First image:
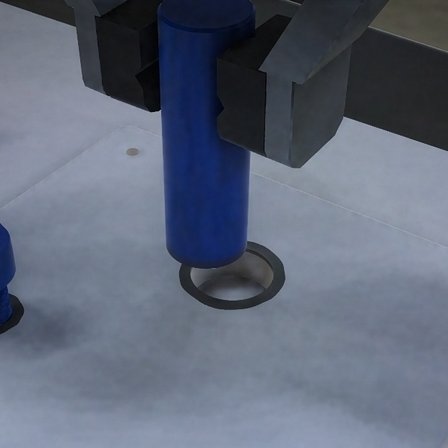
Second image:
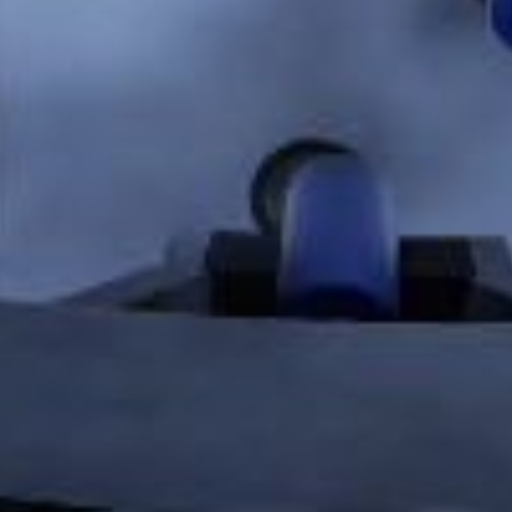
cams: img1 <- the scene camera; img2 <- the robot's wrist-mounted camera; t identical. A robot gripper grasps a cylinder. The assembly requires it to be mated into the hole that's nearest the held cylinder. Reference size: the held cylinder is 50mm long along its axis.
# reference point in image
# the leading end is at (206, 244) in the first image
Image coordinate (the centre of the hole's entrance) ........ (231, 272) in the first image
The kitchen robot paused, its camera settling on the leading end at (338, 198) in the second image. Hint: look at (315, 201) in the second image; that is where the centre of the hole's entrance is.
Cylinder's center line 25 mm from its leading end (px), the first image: (206, 137)
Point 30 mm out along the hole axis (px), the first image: (234, 148)
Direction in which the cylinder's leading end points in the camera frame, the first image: [0.02, 0.75, 0.66]
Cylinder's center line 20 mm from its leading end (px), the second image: (337, 247)
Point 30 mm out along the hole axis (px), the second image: (313, 276)
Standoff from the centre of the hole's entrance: 8.2 mm
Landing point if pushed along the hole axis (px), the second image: (338, 180)
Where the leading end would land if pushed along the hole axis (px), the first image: (206, 275)
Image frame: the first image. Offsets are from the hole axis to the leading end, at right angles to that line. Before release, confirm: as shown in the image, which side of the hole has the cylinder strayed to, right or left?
Left
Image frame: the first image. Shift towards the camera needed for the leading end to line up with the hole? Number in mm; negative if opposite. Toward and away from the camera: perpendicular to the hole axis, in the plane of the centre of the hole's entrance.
-1.1
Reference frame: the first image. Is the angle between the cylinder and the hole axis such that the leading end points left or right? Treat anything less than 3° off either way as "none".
none
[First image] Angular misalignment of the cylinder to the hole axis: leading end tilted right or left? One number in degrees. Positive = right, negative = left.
0
